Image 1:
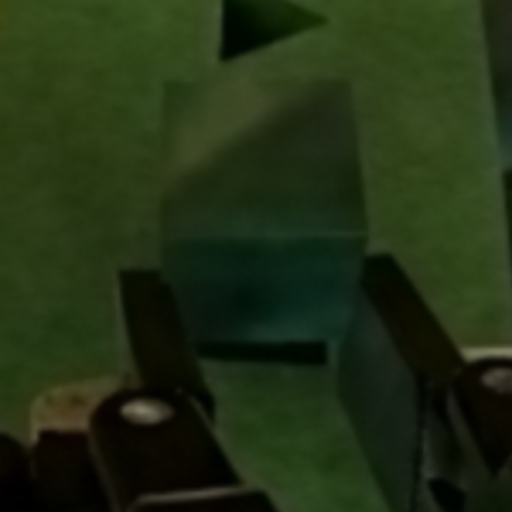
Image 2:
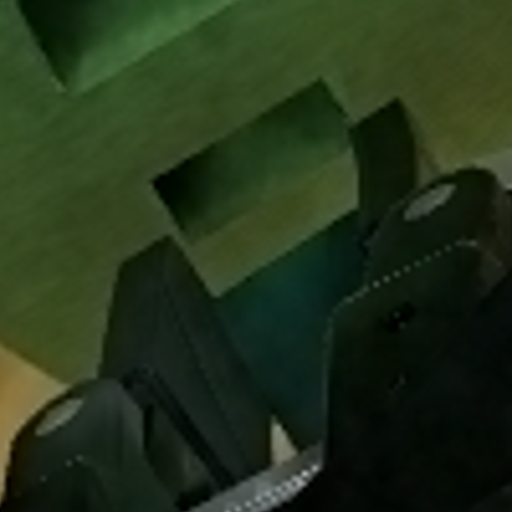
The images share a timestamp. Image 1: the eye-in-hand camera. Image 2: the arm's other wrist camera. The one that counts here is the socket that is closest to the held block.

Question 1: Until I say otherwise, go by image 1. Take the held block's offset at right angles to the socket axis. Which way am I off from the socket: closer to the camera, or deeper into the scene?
Closer to the camera.

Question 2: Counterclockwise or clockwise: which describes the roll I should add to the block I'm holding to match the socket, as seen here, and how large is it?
Clockwise, 4°.
